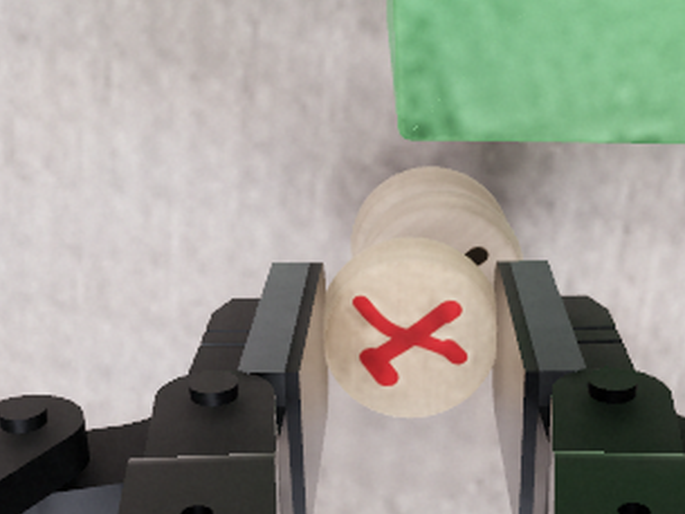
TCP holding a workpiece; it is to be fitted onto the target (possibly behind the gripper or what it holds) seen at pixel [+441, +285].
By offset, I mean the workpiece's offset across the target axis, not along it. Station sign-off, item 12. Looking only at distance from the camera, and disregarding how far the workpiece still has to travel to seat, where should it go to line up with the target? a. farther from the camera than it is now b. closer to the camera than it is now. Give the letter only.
b
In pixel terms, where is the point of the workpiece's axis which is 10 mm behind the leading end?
(410,342)
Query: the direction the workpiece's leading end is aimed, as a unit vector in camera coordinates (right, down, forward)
[0.02, -0.33, 0.94]
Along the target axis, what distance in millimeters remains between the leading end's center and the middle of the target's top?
5.9 mm
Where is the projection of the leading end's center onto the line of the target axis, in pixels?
(442,301)
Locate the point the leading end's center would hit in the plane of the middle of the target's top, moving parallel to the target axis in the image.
(409,297)
